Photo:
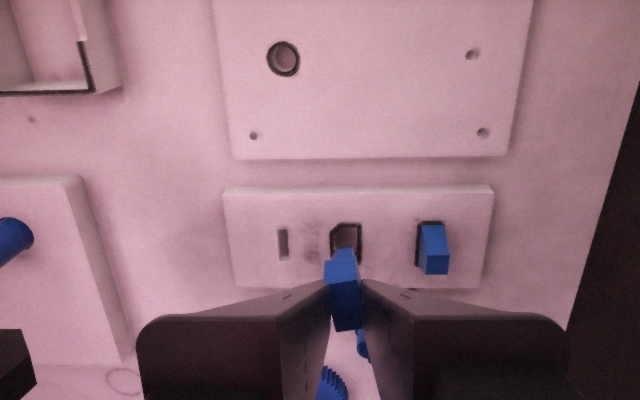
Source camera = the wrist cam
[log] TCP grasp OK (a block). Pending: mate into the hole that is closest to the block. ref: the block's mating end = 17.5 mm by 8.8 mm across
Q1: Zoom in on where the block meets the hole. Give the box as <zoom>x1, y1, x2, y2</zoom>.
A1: <zoom>270, 200, 410, 340</zoom>
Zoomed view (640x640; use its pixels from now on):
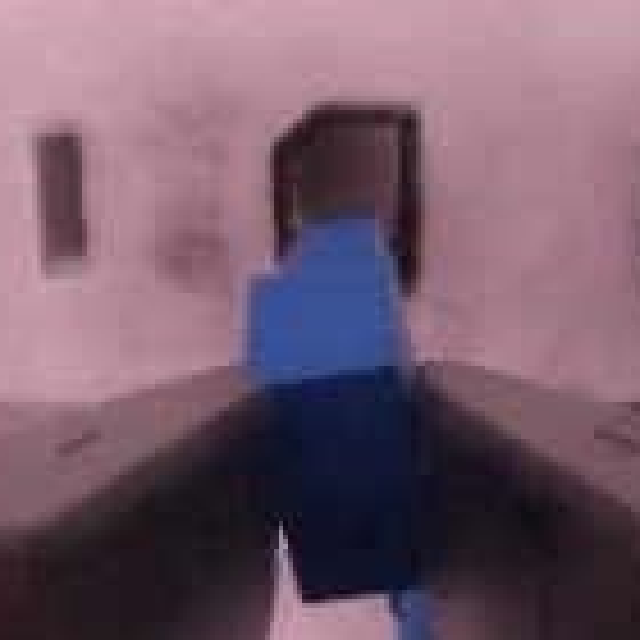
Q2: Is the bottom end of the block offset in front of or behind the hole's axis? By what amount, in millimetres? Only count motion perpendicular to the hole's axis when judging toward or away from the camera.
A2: 3.8 mm in front
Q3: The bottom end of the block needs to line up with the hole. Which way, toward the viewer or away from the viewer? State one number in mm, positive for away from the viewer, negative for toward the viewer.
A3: 3.8
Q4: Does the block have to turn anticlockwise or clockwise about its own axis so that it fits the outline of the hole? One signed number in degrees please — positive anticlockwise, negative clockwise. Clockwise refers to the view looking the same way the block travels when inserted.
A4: -11
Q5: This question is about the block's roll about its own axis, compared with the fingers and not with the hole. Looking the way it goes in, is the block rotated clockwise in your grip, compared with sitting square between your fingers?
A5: No
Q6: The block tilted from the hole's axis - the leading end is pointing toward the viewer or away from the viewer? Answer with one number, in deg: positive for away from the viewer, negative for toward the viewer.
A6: 1
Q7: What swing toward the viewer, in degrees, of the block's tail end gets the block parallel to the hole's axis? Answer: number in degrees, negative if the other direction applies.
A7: -1
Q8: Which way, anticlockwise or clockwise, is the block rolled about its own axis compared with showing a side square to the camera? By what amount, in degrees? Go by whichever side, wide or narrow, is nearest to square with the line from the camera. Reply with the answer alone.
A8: 11° anticlockwise
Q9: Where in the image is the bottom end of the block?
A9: (345, 300)
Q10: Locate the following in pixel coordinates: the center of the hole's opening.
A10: (347, 204)
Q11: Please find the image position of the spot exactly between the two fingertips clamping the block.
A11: (363, 406)
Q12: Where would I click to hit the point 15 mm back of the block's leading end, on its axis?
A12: (347, 406)
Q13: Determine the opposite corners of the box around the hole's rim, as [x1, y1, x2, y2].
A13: [296, 123, 396, 281]
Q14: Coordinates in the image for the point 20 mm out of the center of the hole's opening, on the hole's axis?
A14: (349, 322)
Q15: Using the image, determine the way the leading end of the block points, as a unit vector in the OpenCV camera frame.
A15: [0.05, -0.41, 0.91]
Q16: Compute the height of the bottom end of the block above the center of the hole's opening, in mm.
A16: 22.1
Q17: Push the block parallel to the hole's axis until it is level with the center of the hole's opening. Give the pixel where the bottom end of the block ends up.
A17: (343, 170)
